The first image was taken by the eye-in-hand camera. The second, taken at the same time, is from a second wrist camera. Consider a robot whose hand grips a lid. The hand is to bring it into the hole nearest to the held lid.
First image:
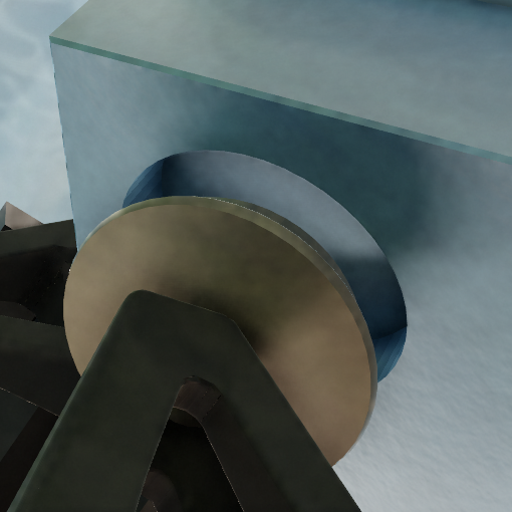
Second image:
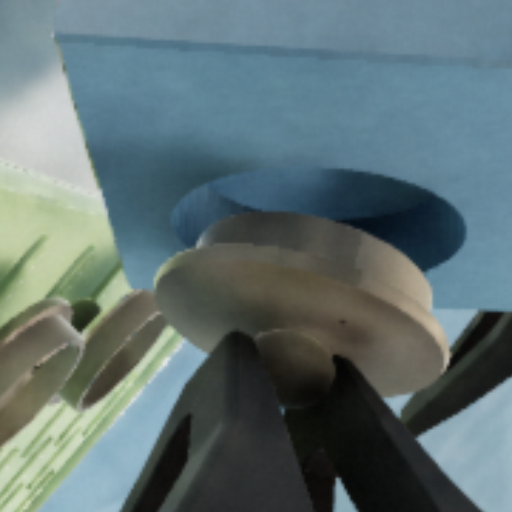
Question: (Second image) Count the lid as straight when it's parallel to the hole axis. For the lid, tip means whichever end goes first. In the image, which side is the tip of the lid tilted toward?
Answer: Right
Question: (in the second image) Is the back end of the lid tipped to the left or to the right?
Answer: left
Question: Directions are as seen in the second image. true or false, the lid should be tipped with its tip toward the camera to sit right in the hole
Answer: true
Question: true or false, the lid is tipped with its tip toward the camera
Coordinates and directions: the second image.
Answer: false
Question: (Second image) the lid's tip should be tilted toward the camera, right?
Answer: yes
